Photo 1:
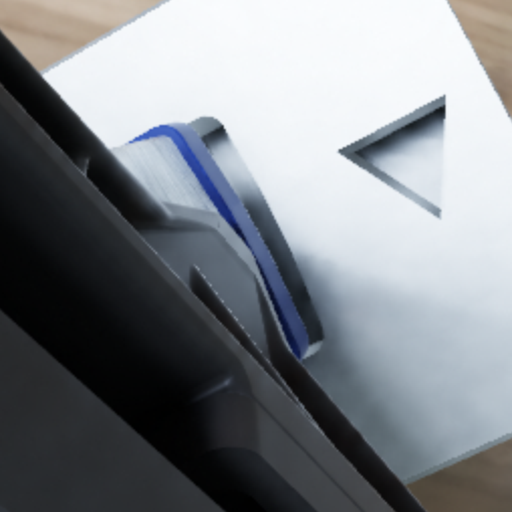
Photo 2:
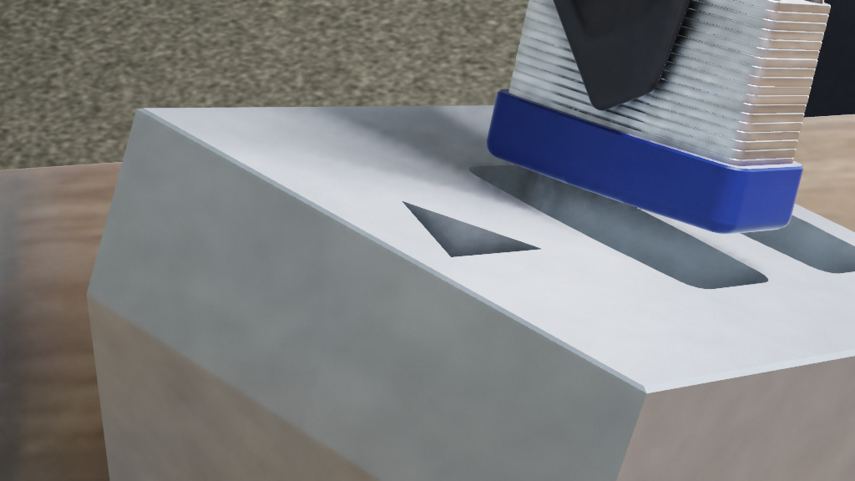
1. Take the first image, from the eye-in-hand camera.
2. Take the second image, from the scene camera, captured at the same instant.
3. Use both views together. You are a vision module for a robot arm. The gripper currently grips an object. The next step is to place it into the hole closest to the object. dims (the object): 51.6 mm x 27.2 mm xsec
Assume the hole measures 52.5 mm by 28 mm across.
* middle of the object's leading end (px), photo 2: [633, 192]
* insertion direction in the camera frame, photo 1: [0.22, 0.03, 0.97]
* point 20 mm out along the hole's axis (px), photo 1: [182, 263]
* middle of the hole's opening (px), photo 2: [616, 223]

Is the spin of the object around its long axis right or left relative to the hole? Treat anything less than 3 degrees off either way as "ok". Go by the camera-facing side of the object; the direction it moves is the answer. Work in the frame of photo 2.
ok
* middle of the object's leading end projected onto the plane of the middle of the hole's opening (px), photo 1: [209, 256]
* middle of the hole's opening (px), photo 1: [217, 253]
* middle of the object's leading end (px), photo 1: [200, 259]
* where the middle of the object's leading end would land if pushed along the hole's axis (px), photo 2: [622, 223]
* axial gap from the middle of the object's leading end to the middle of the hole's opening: 6 mm

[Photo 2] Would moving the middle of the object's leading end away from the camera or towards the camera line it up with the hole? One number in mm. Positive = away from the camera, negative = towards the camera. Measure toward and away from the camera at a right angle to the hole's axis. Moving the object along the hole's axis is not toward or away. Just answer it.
-1

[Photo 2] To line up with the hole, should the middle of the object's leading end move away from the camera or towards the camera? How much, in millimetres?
towards, 1 mm

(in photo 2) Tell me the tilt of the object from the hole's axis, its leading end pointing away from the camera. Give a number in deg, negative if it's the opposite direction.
-4
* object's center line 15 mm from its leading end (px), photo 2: [653, 108]
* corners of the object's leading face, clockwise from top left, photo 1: [81, 176], [194, 111], [322, 344], [206, 403]

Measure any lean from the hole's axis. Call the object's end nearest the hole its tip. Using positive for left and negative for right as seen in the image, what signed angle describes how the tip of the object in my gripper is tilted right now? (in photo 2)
-6°

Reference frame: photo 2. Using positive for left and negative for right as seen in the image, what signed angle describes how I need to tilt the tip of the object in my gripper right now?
6°

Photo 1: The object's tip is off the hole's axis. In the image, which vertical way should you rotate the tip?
Down

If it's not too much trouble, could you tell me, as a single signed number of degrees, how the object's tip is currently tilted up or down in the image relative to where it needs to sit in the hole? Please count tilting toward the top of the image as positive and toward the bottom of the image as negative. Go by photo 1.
+7°
